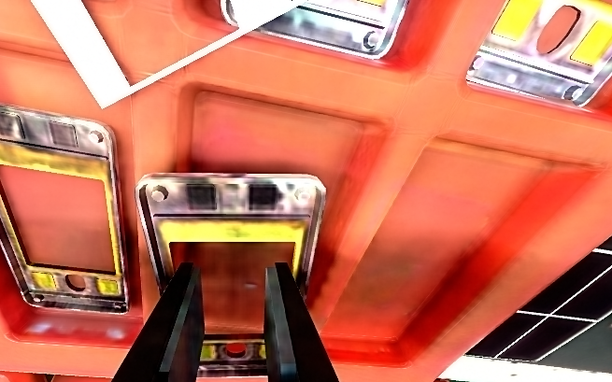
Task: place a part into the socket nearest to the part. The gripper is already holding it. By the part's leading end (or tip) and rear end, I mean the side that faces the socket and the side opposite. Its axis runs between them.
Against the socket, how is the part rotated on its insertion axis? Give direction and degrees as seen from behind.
Anticlockwise 9.1°
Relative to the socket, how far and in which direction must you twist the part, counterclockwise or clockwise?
Twist it 9.1° clockwise.
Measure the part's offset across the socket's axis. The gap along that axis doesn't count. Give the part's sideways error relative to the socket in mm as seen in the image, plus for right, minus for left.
-6.1 mm
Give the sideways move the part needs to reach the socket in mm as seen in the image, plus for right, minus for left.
+6.1 mm
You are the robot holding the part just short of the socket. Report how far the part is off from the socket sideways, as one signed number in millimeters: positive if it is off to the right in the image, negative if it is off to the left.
-6.1 mm
